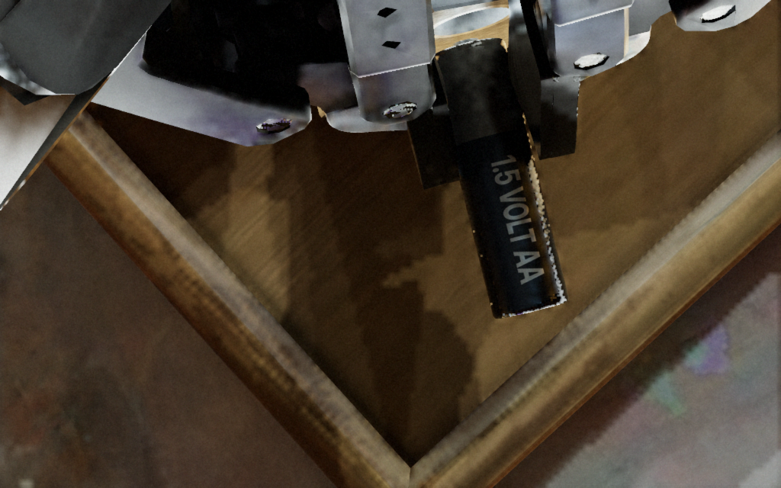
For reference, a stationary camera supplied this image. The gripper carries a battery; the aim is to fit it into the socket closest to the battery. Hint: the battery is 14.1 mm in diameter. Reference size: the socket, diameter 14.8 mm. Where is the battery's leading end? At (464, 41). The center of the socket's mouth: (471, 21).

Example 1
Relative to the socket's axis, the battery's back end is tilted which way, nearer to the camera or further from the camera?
further
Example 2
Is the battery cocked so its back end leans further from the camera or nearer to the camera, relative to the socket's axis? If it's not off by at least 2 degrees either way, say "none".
further
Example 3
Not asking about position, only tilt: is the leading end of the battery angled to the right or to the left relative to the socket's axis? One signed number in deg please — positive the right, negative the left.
+1
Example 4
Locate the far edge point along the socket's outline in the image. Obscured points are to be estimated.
(473, 30)
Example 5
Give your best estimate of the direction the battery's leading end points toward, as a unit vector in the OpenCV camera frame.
[-0.24, -0.97, 0.04]
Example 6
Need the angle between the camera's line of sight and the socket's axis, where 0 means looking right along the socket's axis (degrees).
78
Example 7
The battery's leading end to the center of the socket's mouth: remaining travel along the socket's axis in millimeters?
3 mm
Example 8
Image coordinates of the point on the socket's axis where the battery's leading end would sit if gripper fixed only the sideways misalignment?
(475, 38)
